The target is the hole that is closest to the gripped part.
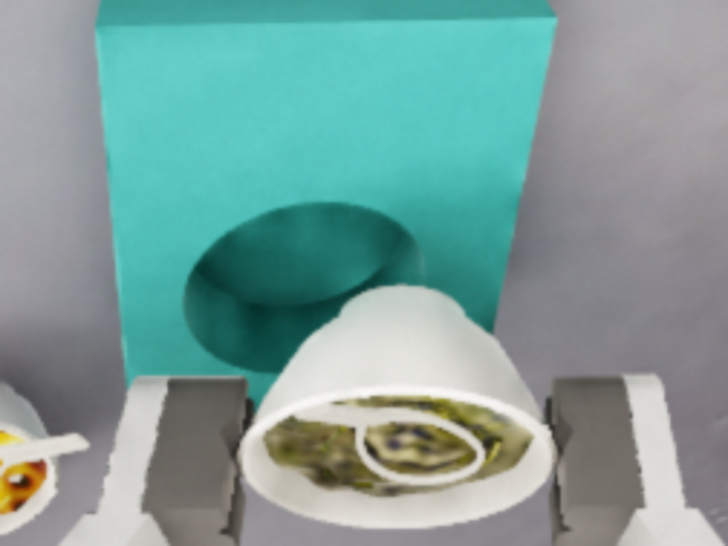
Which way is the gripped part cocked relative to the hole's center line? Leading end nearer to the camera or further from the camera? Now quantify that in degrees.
nearer, 8°
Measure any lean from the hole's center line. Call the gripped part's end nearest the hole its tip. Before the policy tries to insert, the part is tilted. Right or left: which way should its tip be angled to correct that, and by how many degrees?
Left, 13 degrees
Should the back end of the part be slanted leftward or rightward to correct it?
It should be slanted rightward.
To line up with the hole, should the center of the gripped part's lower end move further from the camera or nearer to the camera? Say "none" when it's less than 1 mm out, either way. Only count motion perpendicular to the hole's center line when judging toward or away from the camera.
further
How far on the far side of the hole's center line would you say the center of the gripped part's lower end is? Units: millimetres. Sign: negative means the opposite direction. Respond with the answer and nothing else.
-11
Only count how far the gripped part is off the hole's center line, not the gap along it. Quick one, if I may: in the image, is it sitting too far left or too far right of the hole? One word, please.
right
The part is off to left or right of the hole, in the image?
Right
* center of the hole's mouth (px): (308, 293)
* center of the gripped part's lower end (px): (402, 320)
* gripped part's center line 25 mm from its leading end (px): (397, 493)
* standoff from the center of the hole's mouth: 20 mm
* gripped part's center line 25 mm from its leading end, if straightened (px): (438, 473)
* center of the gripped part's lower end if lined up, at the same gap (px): (320, 388)
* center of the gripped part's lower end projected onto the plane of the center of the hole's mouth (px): (381, 230)
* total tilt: 15°
